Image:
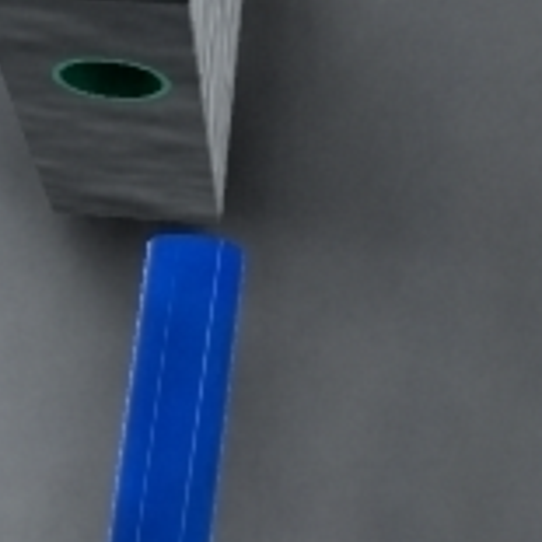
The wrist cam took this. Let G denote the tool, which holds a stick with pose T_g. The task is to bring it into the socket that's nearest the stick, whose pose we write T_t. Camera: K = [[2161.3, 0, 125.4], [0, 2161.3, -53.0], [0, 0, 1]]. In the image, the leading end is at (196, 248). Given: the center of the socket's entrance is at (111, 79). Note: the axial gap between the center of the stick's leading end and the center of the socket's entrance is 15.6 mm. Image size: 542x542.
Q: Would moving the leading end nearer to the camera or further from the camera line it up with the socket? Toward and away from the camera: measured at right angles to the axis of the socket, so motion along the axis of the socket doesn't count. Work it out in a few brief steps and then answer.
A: Leading end at (196, 248), socket at (111, 79)
Gap along the axis ≈ 15.6 mm
Pushed straight in, it lands at (213, 74)
Its miss has a component of 17.1 px nearer to the camera
Scale that way ≈ 4.04 px/mm
Offset = 17.1 / 4.04 = 4.2 mm
Answer: Further
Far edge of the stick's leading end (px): (194, 261)
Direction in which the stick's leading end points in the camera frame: [0.13, -0.91, 0.40]
